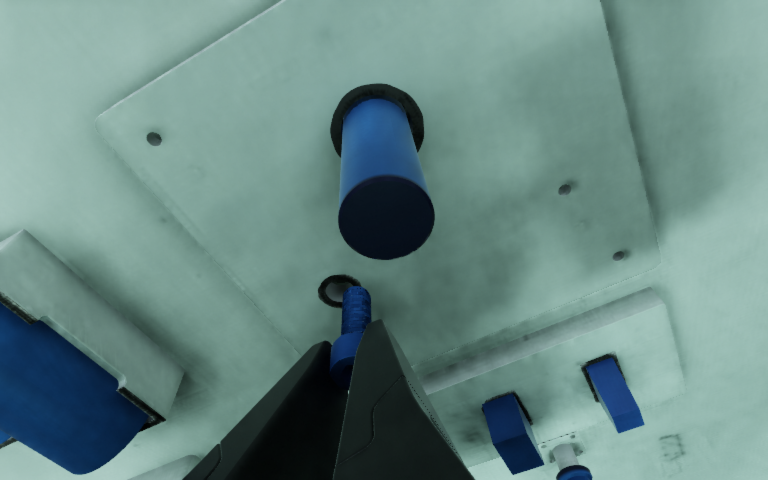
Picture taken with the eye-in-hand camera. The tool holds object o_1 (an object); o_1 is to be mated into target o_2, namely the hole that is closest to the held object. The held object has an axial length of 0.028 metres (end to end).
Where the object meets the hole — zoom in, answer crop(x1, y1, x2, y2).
crop(280, 230, 420, 370)
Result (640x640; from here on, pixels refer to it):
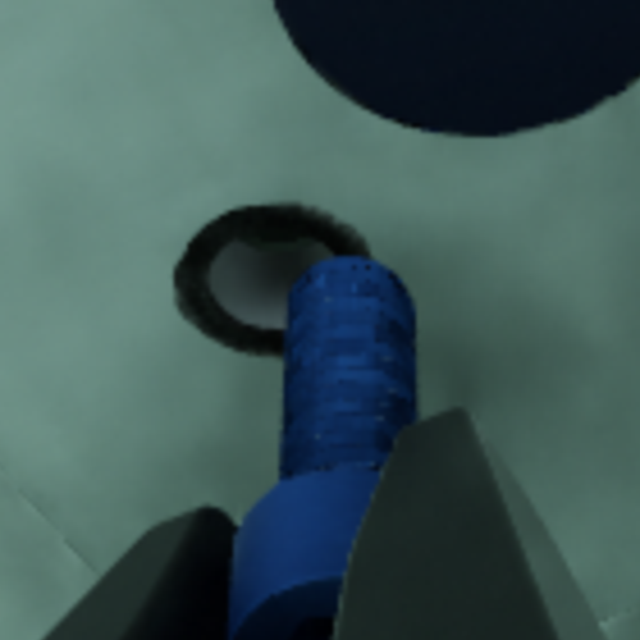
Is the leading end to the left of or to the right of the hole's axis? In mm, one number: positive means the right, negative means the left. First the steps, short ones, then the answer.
Leading end at [351, 306], hole at [276, 283]
Gap along the axis ≈ 4.6 mm
Pushed straight in, it lands at [350, 259]
Its miss has a component of 74.4 px to the right
Scale that way ≈ 15.78 px/mm
Offset = 74.4 / 15.78 = 4.7 mm
Answer: 4.7
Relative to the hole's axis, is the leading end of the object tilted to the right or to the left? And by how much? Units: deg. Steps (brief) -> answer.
Leading end at [351, 306]
10 mm back along its center line: [350, 418]
If it were straight, that would be at [352, 417]
The difference has a component of 2.4 px to the left
At about 17.34 px/mm, that's 2.4 / 17.34 = 0.1 mm
Its rear end leans asin(0.1 / 10) = 1° that way, so its leading end points to the right
Answer: Right, 1°
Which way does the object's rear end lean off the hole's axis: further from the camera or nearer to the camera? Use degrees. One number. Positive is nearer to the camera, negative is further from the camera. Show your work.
Leading end at [351, 306]
10 mm back along its center line: [350, 418]
If it were straight, that would be at [352, 417]
The difference has a component of 1.1 px further from the camera
At about 12.93 px/mm, that's 1.1 / 12.93 = 0.1 mm
Its rear end leans asin(0.1 / 10) = 1° that way, so its leading end points nearer to the camera
Answer: -1
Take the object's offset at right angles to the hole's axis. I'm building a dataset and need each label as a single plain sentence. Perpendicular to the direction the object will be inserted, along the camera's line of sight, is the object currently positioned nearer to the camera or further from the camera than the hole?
It is positioned nearer to the camera.
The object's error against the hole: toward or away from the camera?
Toward
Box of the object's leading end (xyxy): [286, 256, 415, 354]
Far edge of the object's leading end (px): [350, 355]
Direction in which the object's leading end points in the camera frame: [-0.04, -0.55, 0.83]
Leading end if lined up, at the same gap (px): [274, 331]
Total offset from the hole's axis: 5.1 mm
